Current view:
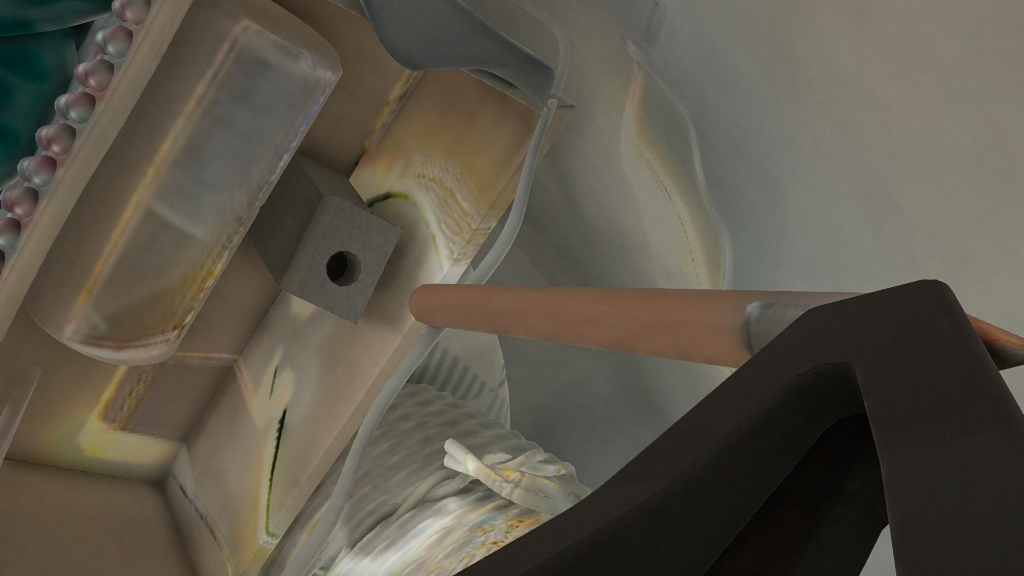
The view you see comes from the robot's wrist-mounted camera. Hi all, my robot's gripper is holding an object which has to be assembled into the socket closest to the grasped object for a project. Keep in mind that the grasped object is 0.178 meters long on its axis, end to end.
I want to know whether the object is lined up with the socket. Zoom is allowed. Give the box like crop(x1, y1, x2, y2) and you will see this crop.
crop(290, 200, 510, 420)
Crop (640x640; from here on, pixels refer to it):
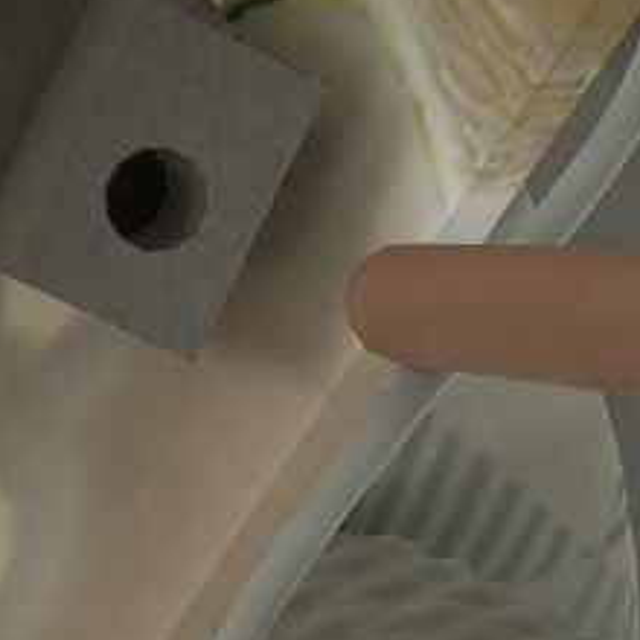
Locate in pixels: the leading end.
[403, 302]
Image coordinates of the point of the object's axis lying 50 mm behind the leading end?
[629, 320]
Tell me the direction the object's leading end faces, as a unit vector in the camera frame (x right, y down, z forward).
[-0.36, -0.01, 0.93]
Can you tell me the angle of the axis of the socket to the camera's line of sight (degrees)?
14°
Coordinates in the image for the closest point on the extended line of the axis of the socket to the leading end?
[397, 282]
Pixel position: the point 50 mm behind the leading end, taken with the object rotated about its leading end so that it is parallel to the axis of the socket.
[638, 387]
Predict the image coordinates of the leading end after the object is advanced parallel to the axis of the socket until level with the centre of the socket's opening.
[161, 215]
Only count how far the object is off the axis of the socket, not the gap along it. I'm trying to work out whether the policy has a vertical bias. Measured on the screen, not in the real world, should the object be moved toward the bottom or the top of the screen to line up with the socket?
Top
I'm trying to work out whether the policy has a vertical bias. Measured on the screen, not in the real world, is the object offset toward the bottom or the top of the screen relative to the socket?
Bottom
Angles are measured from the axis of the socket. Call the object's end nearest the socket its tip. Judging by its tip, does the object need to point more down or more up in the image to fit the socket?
up
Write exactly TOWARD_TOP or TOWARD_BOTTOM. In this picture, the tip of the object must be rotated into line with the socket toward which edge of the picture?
TOWARD_TOP
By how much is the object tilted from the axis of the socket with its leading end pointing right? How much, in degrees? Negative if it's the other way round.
+1
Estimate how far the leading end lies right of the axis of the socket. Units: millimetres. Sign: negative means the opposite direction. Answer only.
+0.5
